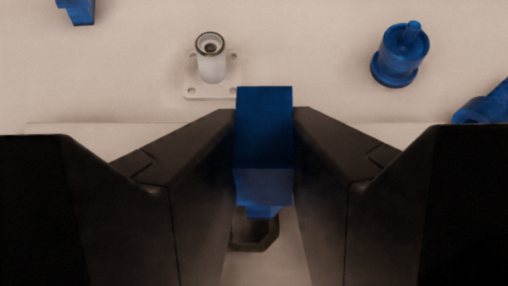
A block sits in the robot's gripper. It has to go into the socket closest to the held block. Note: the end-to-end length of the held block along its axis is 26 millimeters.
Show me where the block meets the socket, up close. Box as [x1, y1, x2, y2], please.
[210, 96, 400, 286]
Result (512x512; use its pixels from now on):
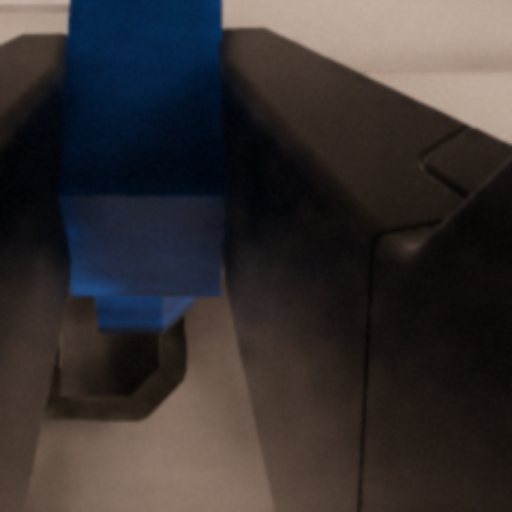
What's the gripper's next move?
Tilt the block's top 5° to the right and 9° toward the viewer, pivoting on its lower end. Shift the block 3.2 mm to the left and 3.3 mm toward the viewer. Then push it straight in.
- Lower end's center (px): (151, 246)
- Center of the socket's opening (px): (111, 300)
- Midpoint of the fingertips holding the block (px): (135, 97)
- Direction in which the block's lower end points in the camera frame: [0.05, 0.57, 0.82]
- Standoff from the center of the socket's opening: 6.6 mm
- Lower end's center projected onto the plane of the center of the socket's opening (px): (148, 269)
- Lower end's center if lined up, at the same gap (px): (112, 277)
